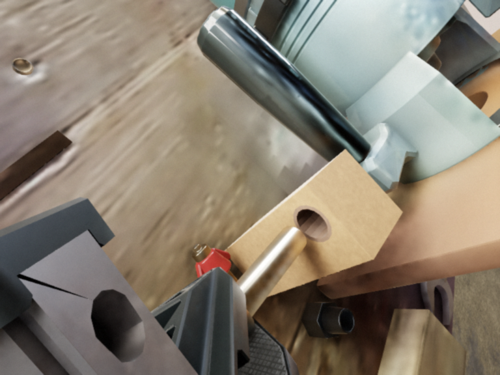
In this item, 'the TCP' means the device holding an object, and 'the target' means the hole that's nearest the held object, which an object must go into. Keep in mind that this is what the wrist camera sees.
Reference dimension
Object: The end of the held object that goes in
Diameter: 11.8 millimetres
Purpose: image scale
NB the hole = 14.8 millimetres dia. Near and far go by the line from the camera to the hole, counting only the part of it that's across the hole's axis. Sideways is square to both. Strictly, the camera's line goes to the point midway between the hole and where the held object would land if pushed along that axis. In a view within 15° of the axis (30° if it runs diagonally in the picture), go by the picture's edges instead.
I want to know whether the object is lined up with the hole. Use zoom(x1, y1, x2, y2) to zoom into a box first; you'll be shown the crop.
zoom(220, 190, 340, 310)
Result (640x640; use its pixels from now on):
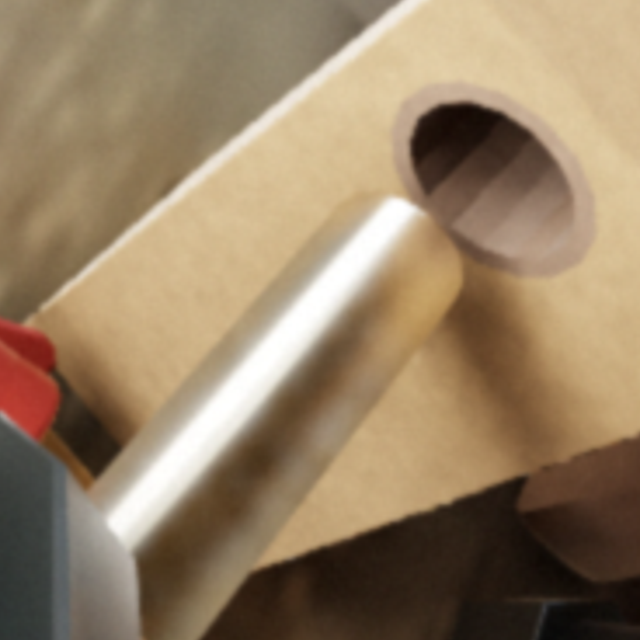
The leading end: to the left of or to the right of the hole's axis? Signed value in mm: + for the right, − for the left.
-1.7
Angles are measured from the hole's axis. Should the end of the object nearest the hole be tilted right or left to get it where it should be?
right
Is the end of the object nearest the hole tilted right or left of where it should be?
left
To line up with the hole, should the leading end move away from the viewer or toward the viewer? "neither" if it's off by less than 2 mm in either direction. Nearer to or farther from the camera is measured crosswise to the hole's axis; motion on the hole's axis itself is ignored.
toward
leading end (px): (400, 247)
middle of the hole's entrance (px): (489, 181)
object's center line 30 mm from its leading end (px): (187, 506)
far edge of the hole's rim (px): (448, 225)
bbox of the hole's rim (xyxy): [410, 101, 574, 258]
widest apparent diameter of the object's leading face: 147 px
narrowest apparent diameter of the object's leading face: 90 px
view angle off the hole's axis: 48°
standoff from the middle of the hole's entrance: 5.3 mm
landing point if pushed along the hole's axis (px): (434, 210)
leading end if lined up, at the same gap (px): (455, 219)
